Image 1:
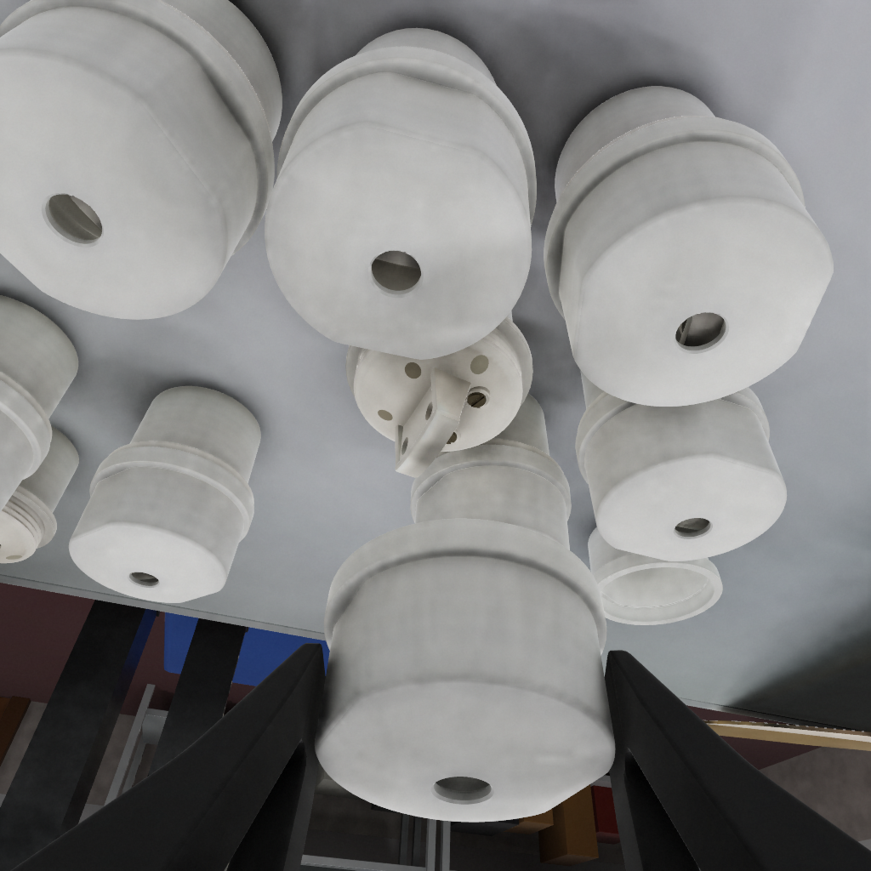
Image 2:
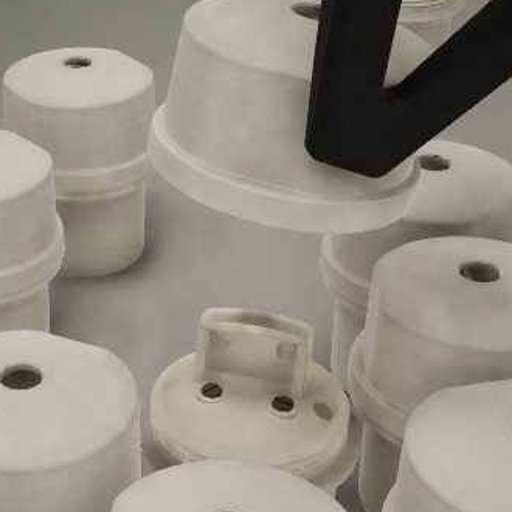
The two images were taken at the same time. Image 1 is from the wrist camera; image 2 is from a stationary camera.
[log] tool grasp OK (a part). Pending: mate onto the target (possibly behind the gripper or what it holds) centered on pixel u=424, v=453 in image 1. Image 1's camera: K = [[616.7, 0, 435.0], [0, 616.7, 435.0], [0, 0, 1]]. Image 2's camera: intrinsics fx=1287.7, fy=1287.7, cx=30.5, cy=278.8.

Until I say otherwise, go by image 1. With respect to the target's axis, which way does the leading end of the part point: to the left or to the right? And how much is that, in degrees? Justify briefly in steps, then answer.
Leading end at [463, 612]
30 mm back along its center line: [462, 782]
If it were straight, that would be at [461, 793]
The difference has a component of 1.0 px to the left
At about 6.62 px/mm, that's 1.0 / 6.62 = 0.2 mm
Its tail end leans asin(0.2 / 30) = 0° that way
Answer: 0°
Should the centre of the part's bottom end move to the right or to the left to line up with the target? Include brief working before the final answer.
Leading end at [463, 612], target at [424, 453]
Gap along the axis ≈ 39.5 mm
Pushed straight on, it lands at [465, 453]
Its miss has a component of 40.5 px to the right
Scale that way ≈ 4.33 px/mm
Offset = 40.5 / 4.33 = 9.4 mm
Answer: Left
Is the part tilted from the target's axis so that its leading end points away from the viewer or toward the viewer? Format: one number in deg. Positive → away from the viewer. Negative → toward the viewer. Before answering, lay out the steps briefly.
If it were straight, the part would be seen about 63° from end-on
It's seen about 54° from end-on
Its tail end leans 63 - 54 = 9° toward the viewer, so its leading end points away from the viewer
Answer: 9
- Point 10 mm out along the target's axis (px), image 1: [422, 487]
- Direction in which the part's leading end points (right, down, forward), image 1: [0.04, -0.61, 0.79]
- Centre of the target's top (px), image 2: [255, 317]
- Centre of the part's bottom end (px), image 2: [278, 169]
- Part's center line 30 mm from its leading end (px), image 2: [315, 18]
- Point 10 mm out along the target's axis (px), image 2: [257, 276]
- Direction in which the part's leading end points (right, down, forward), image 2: [-0.12, 0.85, 0.50]
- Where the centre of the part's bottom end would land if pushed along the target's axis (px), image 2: [267, 341]
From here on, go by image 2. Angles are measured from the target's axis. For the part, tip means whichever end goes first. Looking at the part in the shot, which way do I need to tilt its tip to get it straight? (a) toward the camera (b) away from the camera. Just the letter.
b
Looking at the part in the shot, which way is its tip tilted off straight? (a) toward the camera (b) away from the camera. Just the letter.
a
